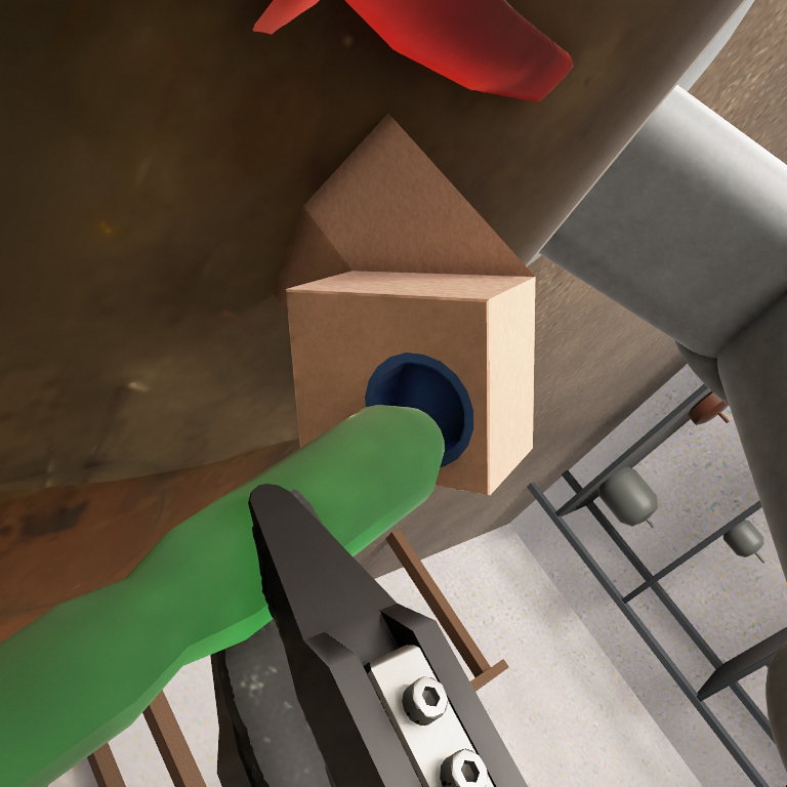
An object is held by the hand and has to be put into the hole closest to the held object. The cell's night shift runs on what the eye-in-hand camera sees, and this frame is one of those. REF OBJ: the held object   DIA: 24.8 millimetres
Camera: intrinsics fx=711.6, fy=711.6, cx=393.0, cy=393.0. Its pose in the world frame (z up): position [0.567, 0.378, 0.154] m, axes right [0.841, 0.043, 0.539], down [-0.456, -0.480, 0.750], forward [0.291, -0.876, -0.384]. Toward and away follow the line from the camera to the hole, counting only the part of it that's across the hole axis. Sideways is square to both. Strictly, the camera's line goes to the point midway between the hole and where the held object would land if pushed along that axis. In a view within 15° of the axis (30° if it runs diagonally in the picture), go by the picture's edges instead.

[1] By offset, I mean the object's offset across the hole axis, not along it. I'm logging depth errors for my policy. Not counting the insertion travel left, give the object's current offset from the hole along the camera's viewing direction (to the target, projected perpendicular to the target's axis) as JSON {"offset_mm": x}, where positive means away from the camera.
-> {"offset_mm": -4.2}
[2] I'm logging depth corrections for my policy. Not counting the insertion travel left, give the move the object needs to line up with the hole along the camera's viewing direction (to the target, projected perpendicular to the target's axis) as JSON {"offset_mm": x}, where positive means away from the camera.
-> {"offset_mm": 4.2}
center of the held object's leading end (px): (415, 439)
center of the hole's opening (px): (417, 412)
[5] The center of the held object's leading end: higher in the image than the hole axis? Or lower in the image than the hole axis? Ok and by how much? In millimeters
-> lower, 5.2 mm
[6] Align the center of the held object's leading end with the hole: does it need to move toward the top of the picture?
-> yes
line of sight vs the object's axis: 41°
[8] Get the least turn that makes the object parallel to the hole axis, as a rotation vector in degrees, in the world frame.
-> [0, 3, -5]
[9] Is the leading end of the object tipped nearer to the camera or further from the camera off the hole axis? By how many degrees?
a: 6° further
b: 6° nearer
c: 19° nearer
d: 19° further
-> b
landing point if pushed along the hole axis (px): (440, 420)
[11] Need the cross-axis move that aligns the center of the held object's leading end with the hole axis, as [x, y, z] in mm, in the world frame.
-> [-3.1, -1.5, -5.7]
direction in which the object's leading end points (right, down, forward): [0.56, -0.32, 0.76]
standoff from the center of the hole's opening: 13.8 mm
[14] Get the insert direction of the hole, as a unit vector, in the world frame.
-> [0.78, -0.57, -0.27]
